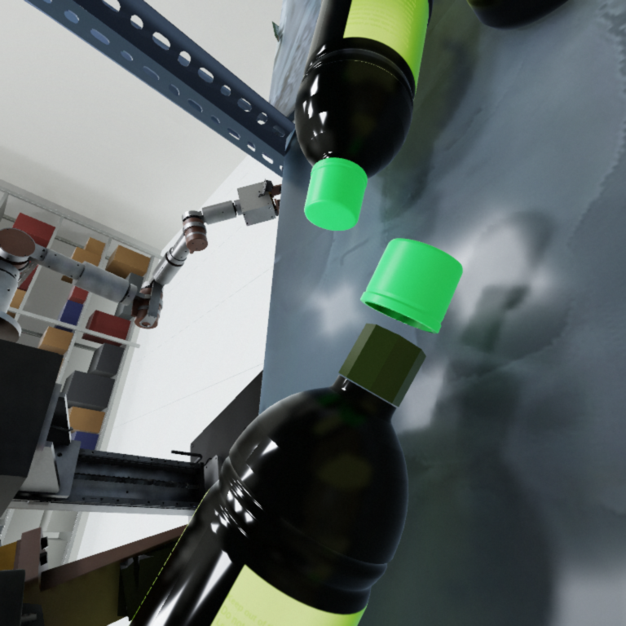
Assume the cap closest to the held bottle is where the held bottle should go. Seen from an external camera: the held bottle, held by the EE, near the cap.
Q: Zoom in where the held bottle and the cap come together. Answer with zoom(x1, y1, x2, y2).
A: zoom(210, 240, 550, 580)
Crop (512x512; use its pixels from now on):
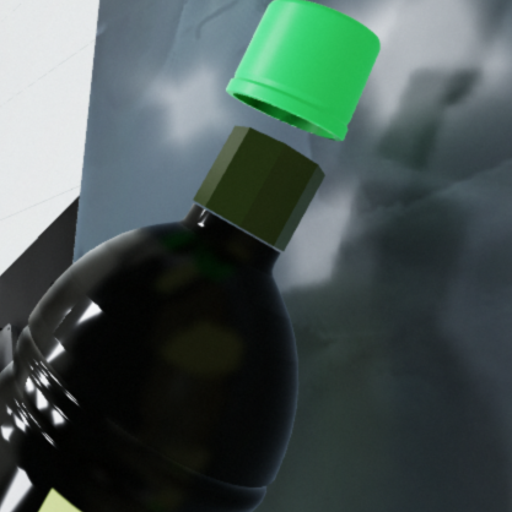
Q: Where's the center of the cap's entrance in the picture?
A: (282, 115)
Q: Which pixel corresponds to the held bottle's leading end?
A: (279, 149)
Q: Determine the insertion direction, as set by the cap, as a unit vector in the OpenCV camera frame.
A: [0.42, -0.91, 0.02]
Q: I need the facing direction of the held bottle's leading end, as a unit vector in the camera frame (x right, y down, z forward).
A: [0.50, -0.86, 0.11]
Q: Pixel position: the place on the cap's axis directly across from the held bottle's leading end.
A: (269, 144)
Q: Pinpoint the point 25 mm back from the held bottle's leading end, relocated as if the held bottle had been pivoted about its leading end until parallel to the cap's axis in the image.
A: (237, 241)
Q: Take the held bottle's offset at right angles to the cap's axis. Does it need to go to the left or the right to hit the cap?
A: left
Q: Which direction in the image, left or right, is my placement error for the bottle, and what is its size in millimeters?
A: Right, 2.8 mm
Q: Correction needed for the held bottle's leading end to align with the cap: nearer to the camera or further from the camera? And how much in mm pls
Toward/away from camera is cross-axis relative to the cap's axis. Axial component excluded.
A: Can't tell exactly from this view: somewhere between 12.0 mm nearer and 1.0 mm further. I'd look again from closer, or from another side.
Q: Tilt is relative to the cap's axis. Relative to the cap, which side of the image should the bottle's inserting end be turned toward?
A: Left
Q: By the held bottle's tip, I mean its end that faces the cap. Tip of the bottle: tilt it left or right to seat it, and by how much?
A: Left by 4°
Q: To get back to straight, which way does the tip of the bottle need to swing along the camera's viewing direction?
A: Toward the camera
